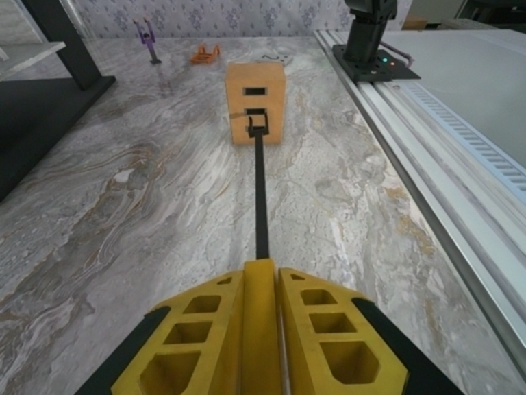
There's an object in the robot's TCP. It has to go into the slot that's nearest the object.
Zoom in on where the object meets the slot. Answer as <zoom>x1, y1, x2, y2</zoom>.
<zoom>220, 80, 320, 180</zoom>
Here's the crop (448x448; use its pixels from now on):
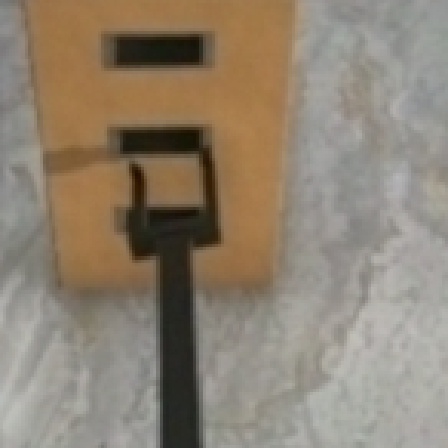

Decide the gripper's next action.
Twist the object 11° clockwise, as seen from its tail end. Shift the object 2.7 mm left. Then guide it straight in.

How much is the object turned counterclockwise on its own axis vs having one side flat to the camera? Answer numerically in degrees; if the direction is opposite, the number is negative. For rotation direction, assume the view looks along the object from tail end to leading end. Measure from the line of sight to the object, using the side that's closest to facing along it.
11
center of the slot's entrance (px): [160, 141]
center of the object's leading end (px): [172, 164]
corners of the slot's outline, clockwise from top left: [117, 128], [202, 127], [202, 153], [119, 155]
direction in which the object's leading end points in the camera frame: [-0.03, -0.75, 0.67]
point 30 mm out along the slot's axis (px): [161, 208]
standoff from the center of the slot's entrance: 11.1 mm
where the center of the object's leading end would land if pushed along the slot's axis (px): [171, 140]
